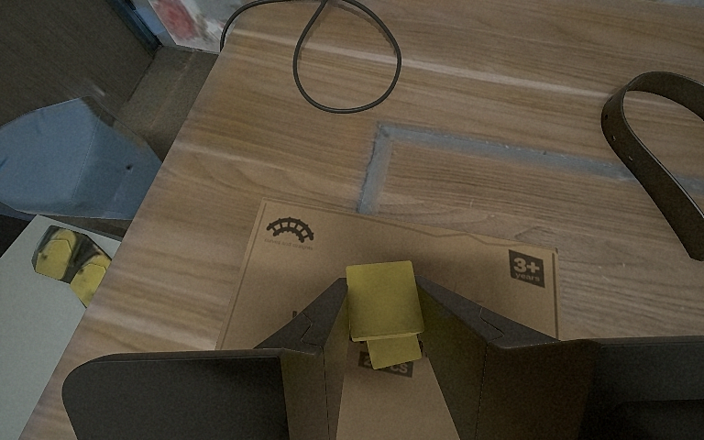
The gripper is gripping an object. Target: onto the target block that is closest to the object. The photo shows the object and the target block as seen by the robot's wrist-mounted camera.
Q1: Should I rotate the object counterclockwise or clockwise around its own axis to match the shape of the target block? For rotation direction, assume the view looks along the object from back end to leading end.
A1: counterclockwise
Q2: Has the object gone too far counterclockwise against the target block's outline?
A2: No
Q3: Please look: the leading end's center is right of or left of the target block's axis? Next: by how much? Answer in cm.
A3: left, 0.9 cm
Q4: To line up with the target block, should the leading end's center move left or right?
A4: right
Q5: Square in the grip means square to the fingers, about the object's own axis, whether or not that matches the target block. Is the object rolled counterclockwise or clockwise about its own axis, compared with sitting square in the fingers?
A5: counterclockwise
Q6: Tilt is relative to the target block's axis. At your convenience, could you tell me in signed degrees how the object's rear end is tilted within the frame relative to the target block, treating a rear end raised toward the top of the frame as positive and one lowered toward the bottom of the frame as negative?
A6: +10°
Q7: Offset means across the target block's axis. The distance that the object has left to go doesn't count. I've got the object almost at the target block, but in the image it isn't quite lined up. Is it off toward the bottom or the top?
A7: top
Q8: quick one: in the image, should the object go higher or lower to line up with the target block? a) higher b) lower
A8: b
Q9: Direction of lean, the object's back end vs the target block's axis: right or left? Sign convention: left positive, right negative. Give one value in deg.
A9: 0
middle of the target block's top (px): (391, 337)
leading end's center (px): (378, 307)
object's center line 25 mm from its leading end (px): (383, 296)
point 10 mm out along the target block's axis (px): (394, 340)
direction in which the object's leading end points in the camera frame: [0.02, 0.47, 0.88]
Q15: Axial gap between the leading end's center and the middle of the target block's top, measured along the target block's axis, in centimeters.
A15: Can't tell exactly from nearly end-on: about 1.9 to 3.4 cm. A look from the side would settle it.
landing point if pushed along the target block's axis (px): (374, 306)
